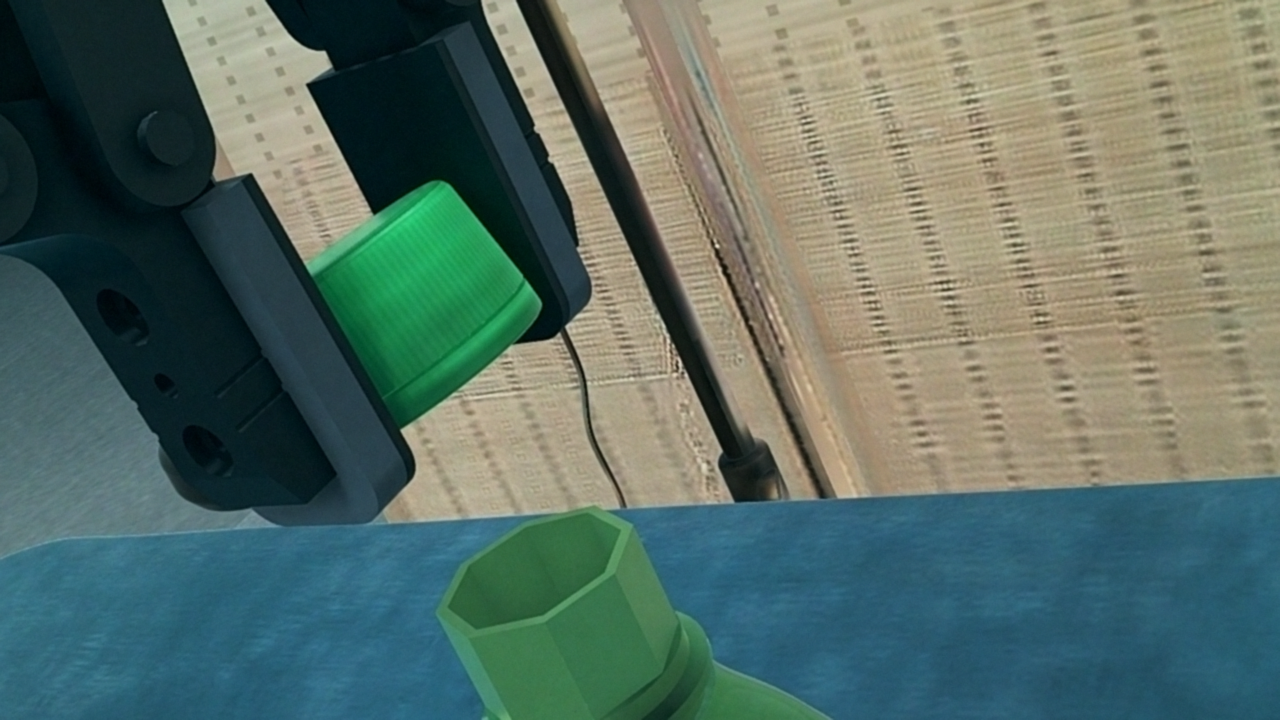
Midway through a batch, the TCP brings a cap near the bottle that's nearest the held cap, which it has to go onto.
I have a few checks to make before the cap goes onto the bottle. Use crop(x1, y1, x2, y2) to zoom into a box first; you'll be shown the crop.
crop(260, 80, 900, 720)
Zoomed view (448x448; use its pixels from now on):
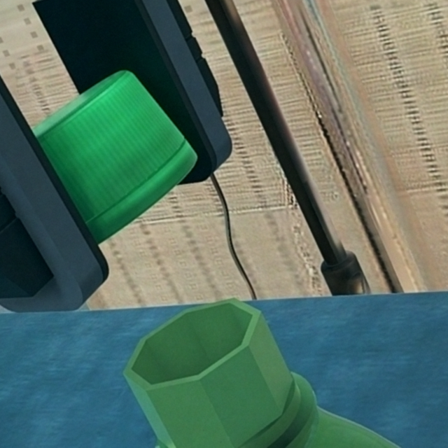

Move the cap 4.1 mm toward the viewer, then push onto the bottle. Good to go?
No. Swing the cap's back end 10° to the right and 10° toward the viewer, pivoting on its lower end. Then make that move, and push it straight on.

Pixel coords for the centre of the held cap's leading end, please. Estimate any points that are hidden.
[121, 211]

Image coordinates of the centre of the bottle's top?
[191, 342]

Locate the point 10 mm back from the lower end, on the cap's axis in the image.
[84, 161]

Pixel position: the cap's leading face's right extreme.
[197, 155]

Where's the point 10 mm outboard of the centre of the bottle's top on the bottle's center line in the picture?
[167, 293]

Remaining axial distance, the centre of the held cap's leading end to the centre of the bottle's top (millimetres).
25.0 mm

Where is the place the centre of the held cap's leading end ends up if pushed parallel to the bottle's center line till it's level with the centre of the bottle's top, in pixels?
[183, 334]
